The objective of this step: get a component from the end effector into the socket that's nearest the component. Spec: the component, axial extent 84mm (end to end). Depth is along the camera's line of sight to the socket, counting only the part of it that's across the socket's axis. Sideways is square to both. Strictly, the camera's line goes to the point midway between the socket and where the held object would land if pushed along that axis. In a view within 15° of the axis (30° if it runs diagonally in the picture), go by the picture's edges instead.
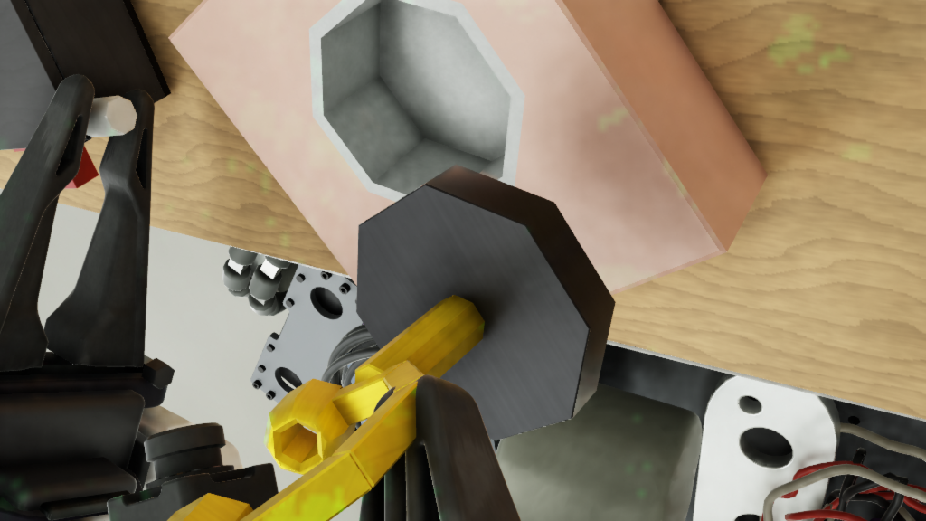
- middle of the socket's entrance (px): [410, 106]
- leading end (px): [492, 293]
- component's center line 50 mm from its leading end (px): [304, 454]
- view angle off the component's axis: 44 deg
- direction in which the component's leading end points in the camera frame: [0.55, -0.42, 0.72]
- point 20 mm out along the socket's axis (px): [360, 146]
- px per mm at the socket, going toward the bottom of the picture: 4.6
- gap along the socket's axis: 40.0 mm
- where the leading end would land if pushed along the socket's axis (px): [578, 189]

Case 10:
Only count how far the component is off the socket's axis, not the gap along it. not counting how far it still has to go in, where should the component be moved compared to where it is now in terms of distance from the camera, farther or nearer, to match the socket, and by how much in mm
farther, 17.7 mm

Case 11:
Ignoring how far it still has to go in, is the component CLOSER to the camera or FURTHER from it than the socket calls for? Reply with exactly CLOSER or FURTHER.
CLOSER

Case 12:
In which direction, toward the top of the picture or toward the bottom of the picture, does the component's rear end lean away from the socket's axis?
up

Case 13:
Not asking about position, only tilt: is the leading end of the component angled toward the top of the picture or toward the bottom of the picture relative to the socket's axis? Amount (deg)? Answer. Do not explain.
down, 7 deg
